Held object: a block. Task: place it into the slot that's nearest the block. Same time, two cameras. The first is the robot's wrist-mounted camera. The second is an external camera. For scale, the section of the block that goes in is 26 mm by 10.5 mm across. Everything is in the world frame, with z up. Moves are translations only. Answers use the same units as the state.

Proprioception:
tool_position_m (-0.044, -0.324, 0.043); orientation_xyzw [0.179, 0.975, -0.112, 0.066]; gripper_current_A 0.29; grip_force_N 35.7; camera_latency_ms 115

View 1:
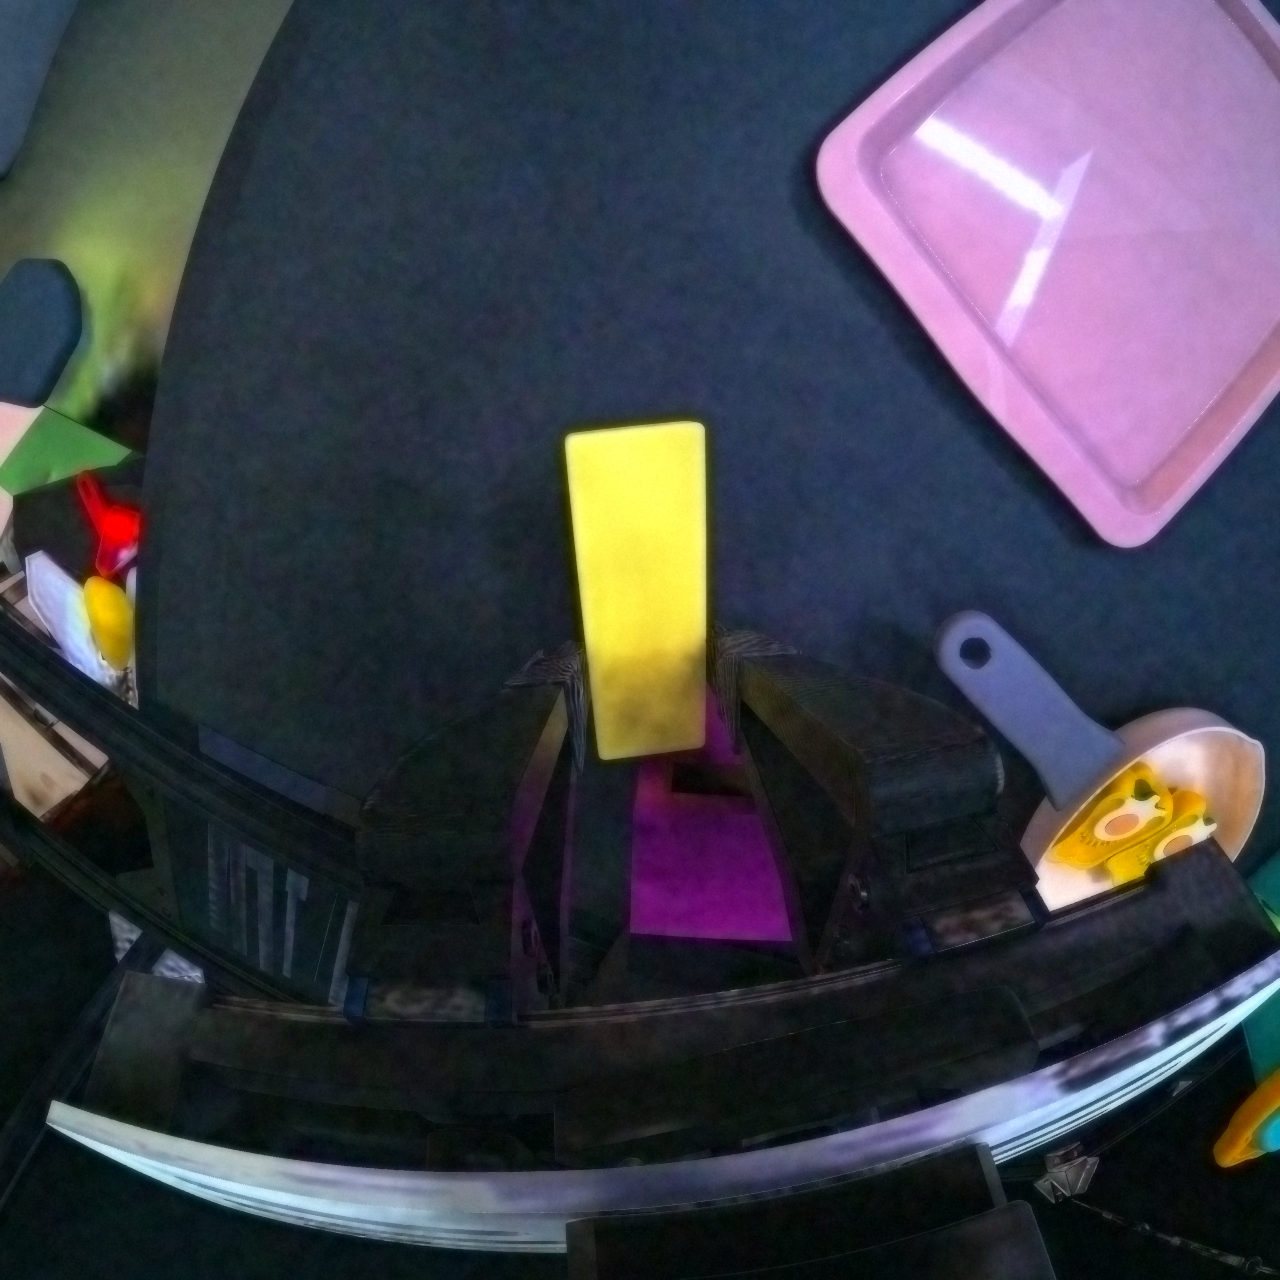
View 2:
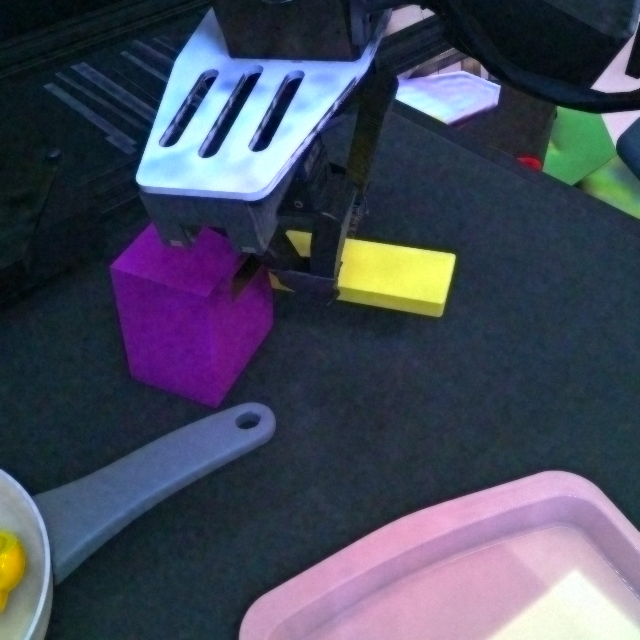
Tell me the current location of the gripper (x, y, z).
(-0.044, -0.324, 0.043)

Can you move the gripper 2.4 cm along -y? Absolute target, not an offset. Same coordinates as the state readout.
(-0.044, -0.348, 0.043)

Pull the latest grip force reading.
35.7 N
